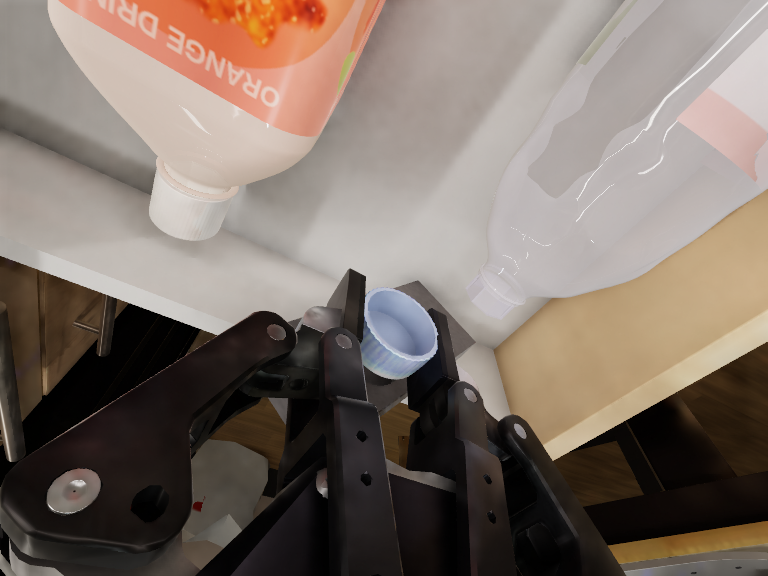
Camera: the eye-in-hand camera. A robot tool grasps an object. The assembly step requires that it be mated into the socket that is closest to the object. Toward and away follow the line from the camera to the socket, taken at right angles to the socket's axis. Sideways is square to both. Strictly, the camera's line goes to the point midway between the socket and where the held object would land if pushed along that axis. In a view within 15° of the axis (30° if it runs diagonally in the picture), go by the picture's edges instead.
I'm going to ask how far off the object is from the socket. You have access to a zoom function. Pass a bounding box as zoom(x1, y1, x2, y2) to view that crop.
zoom(260, 260, 470, 470)
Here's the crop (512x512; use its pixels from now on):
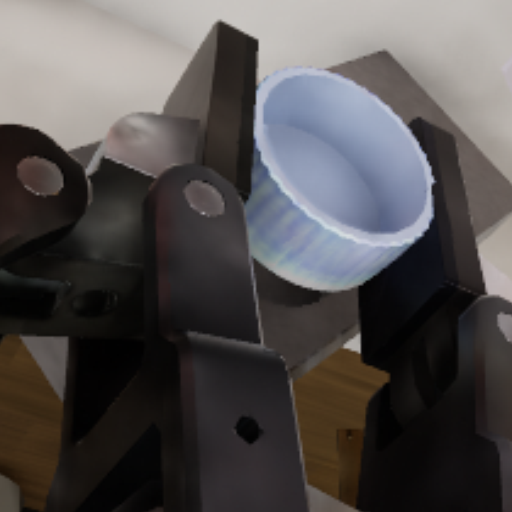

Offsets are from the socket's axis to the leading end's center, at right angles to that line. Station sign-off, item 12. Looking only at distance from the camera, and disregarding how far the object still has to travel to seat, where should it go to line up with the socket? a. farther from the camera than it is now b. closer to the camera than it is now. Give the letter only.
a

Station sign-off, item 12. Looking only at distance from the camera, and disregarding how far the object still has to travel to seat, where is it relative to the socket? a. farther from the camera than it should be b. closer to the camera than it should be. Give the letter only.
b

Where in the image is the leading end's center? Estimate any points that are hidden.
(298, 201)

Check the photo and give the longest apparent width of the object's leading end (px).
207 px

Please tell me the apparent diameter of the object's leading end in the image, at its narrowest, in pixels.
138 px

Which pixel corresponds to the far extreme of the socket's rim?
(304, 183)

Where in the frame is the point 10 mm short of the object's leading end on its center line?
(332, 165)

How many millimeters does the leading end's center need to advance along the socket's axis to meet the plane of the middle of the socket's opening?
26.4 mm

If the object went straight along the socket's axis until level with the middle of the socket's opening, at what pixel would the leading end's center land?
(224, 292)
